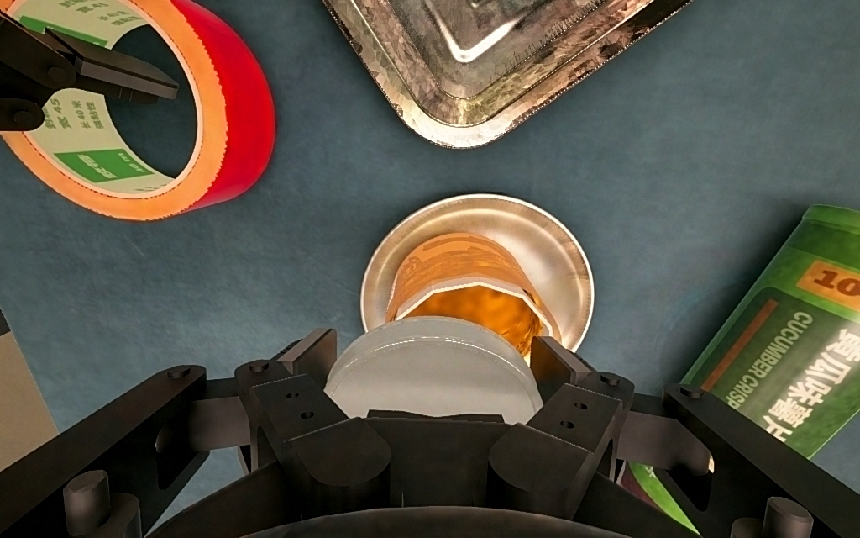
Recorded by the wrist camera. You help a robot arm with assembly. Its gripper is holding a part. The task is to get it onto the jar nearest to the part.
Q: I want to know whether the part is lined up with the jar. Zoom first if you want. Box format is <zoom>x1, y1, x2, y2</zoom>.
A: <zoom>220, 88, 670, 538</zoom>
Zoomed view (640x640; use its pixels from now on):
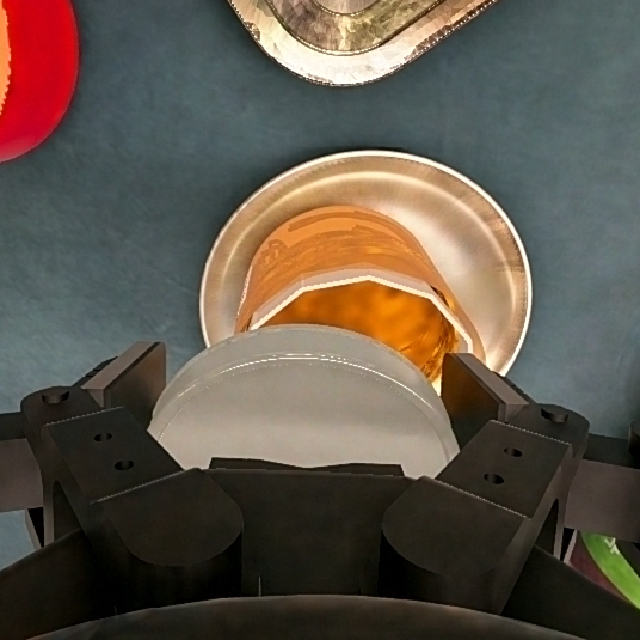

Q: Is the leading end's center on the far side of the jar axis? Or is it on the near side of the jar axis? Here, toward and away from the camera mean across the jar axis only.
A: far side

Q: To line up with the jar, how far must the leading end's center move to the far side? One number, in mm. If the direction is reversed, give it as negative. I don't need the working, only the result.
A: -5

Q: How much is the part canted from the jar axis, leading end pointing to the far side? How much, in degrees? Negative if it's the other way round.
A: -1

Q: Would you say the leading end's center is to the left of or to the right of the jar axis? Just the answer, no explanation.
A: left

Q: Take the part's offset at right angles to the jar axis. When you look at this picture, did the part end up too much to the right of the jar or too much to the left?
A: left

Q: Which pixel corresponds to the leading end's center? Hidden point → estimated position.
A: (299, 455)

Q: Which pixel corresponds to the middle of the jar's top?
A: (355, 387)

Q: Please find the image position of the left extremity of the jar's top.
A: (235, 394)

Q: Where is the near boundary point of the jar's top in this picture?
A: (350, 276)

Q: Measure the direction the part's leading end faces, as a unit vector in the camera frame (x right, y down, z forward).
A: [0.01, -0.38, 0.93]

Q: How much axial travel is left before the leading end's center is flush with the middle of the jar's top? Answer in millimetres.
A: 22 mm

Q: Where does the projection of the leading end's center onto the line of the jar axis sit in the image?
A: (363, 436)

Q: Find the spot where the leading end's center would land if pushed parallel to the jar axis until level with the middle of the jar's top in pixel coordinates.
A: (300, 404)
